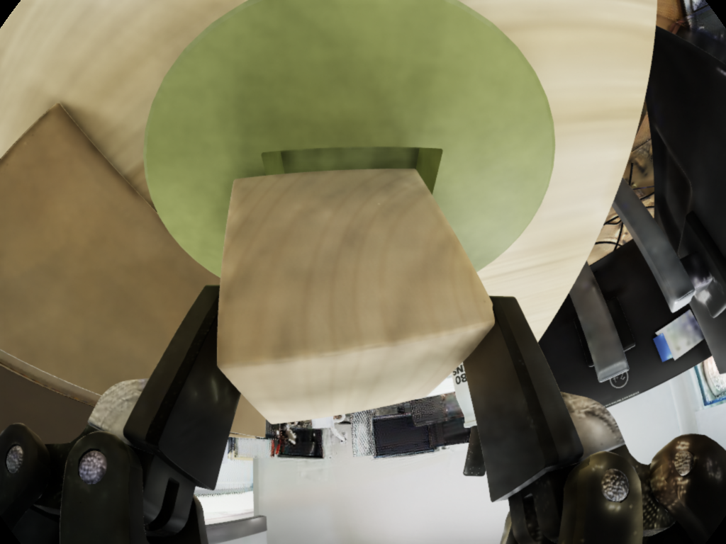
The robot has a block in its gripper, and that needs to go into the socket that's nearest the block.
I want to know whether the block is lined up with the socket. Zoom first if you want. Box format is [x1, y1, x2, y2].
[110, 40, 550, 480]
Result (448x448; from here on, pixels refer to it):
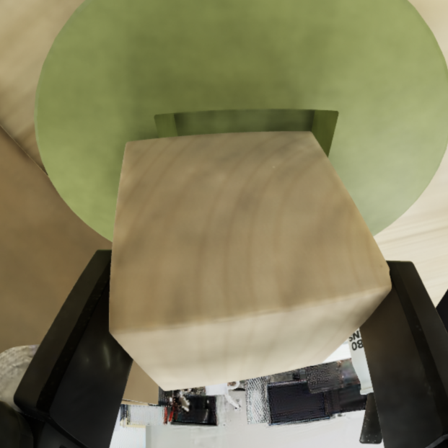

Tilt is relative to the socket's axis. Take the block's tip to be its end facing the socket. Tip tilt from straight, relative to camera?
4° away from the camera.

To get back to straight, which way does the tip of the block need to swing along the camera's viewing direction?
Toward the camera

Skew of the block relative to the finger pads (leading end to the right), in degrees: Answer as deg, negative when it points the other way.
-14

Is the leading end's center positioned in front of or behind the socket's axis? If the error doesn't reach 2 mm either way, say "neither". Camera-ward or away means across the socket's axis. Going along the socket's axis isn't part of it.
Behind

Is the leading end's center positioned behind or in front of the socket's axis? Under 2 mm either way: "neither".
Behind

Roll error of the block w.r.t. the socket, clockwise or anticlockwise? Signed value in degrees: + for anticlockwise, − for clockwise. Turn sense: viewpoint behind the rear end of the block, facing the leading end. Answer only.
-5

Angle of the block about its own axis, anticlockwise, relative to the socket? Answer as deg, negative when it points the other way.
-5

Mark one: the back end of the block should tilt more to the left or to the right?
left

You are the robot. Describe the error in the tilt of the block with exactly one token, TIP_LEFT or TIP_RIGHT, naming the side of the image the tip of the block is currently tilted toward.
TIP_LEFT

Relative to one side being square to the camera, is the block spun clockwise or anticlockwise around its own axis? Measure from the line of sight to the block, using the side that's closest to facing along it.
Clockwise
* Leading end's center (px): (219, 200)
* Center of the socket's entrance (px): (247, 175)
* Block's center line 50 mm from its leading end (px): (253, 354)
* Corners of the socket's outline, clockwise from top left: (153, 114), (339, 110), (311, 220), (182, 224)
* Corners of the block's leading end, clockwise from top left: (125, 140), (311, 130), (282, 240), (152, 255)
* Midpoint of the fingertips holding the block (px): (252, 277)
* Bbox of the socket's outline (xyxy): [153, 110, 339, 224]
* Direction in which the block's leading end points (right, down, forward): [-0.22, -0.77, 0.59]
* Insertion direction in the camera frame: [-0.06, -0.83, 0.56]
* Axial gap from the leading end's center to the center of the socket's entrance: 8.0 mm
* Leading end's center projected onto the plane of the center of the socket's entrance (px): (220, 182)
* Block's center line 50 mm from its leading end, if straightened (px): (220, 360)
